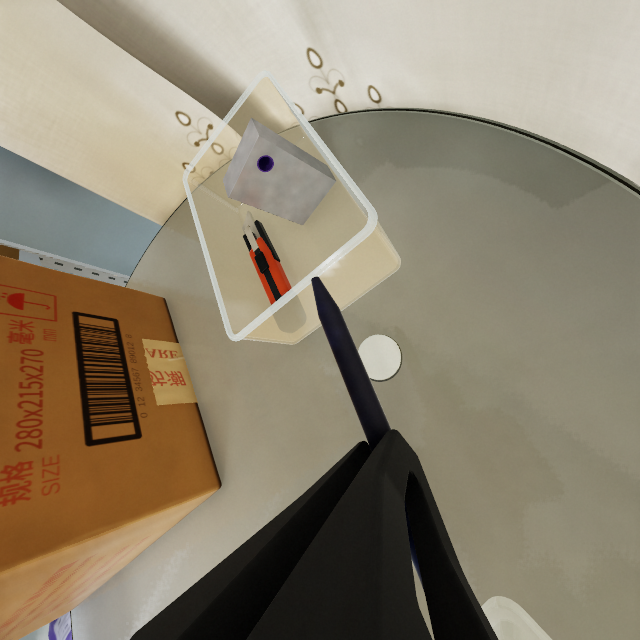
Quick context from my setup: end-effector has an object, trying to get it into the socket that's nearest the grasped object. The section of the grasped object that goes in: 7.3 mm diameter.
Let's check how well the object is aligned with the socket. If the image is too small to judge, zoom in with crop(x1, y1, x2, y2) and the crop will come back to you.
crop(130, 50, 420, 340)
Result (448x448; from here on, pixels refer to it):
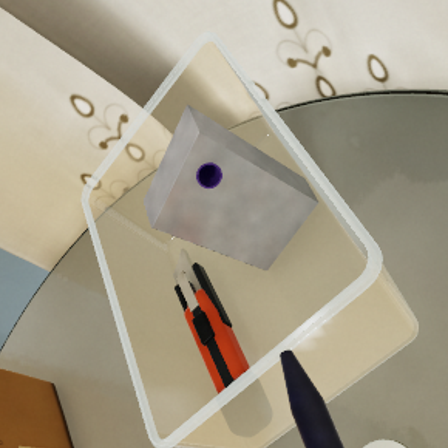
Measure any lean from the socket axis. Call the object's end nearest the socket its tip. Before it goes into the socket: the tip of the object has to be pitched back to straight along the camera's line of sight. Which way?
Away from the lens
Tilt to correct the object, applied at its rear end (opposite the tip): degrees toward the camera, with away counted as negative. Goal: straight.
5°
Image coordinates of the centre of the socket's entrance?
(209, 176)
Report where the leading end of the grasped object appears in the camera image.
(284, 350)
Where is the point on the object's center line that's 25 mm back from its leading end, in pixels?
(315, 424)
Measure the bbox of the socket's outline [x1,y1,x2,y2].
[198, 164, 220, 186]
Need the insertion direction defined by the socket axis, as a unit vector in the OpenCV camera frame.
[-0.34, -0.84, 0.41]
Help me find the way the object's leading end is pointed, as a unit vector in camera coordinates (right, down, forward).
[-0.35, -0.88, 0.34]
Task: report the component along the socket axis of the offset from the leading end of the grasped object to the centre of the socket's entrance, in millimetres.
90 mm
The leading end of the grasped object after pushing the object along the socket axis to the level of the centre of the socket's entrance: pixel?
(207, 170)
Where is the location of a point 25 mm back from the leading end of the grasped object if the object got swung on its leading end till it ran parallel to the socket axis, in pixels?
(315, 421)
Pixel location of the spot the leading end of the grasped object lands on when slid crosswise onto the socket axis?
(285, 354)
